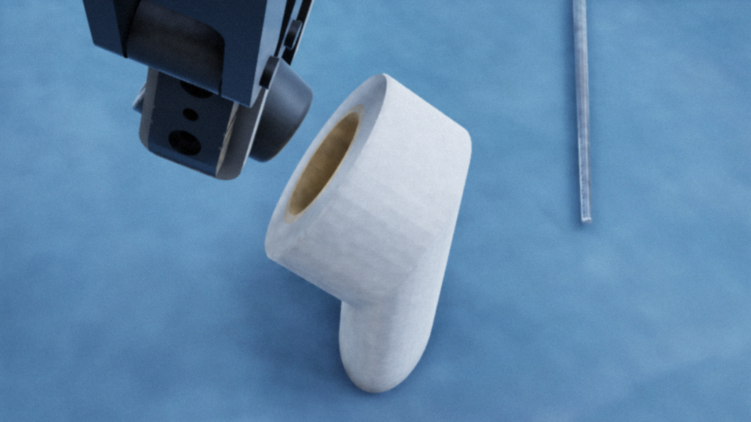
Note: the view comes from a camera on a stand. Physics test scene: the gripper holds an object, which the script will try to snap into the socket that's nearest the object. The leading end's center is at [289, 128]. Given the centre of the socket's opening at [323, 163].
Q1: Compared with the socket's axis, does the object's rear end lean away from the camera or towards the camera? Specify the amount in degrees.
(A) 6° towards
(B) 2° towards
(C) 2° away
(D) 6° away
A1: B
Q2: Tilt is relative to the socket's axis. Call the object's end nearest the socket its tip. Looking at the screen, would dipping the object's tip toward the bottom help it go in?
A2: No
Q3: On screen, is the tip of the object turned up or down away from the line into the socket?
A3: down
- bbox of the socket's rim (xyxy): [289, 111, 358, 215]
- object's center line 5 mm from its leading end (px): [271, 115]
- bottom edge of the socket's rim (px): [290, 214]
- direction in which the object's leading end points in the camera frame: [0.78, 0.53, 0.33]
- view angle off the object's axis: 79°
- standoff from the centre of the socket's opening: 1.06 cm
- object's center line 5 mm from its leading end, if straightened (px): [270, 116]
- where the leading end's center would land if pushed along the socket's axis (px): [327, 152]
